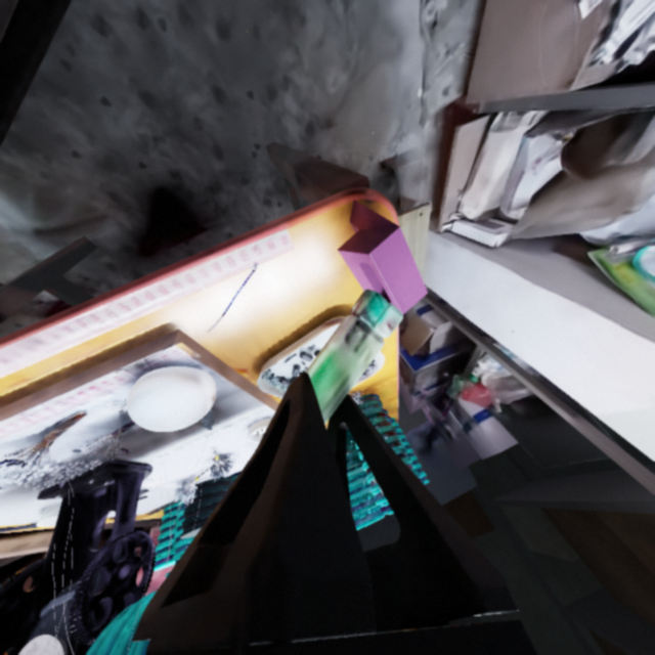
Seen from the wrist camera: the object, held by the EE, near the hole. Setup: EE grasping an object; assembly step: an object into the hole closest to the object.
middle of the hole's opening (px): (375, 283)
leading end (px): (387, 301)
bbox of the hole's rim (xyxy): [357, 261, 393, 304]
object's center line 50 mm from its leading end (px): (333, 375)
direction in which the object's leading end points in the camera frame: [0.58, -0.81, -0.06]
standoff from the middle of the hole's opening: 5.5 mm
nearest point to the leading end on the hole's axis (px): (368, 289)
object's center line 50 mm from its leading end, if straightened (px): (317, 362)
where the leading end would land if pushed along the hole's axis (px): (395, 294)

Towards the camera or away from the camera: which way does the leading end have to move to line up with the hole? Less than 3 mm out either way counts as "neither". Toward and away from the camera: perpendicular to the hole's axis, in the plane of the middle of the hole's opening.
away

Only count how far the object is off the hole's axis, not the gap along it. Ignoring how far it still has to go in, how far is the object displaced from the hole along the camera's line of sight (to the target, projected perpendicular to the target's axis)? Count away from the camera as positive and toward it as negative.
-12.4 mm

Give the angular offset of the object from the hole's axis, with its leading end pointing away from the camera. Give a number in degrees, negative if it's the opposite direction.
-3.7

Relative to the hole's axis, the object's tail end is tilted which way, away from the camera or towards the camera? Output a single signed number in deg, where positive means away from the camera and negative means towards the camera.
3.7

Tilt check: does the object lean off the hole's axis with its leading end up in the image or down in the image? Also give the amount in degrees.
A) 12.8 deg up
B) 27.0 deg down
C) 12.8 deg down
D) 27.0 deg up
A
